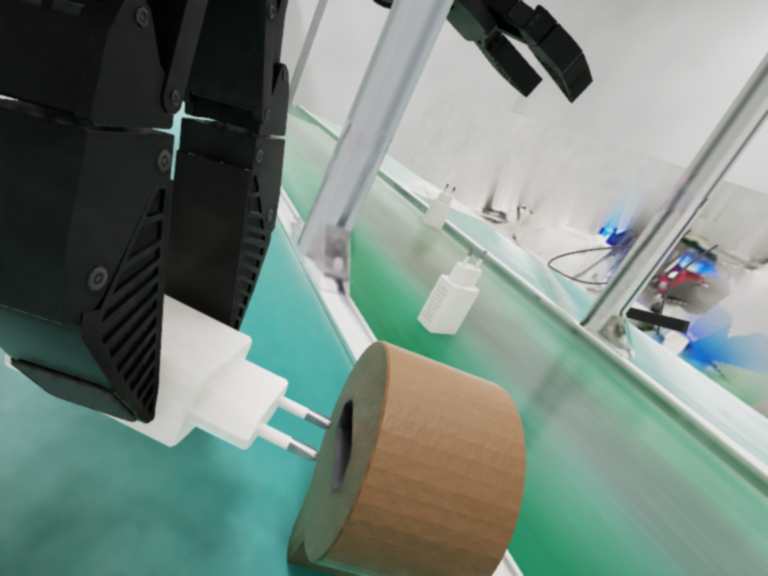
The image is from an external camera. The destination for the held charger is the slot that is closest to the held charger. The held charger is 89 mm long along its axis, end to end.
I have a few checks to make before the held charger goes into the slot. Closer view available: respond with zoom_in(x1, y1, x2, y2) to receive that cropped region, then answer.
zoom_in(70, 186, 460, 576)
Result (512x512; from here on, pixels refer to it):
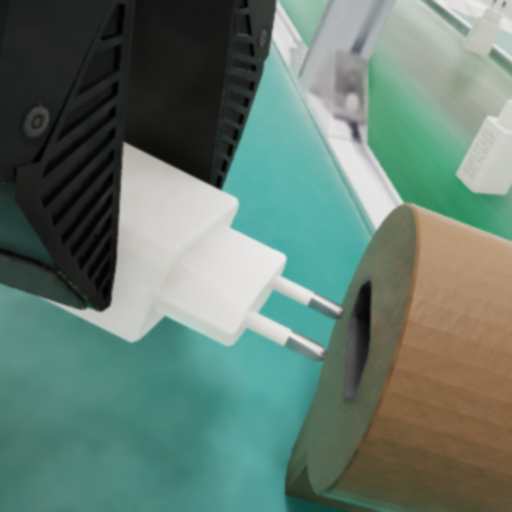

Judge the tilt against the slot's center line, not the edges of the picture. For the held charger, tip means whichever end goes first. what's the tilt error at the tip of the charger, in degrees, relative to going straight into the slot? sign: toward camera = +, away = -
+9.6°

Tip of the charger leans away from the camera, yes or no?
No
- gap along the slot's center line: 5 mm
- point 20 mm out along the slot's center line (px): (277, 307)

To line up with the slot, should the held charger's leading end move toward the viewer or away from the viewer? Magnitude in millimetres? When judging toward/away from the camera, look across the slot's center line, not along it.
toward, 2 mm
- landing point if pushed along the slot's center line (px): (353, 340)
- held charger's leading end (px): (334, 334)
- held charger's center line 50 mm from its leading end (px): (144, 240)
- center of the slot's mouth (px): (358, 333)
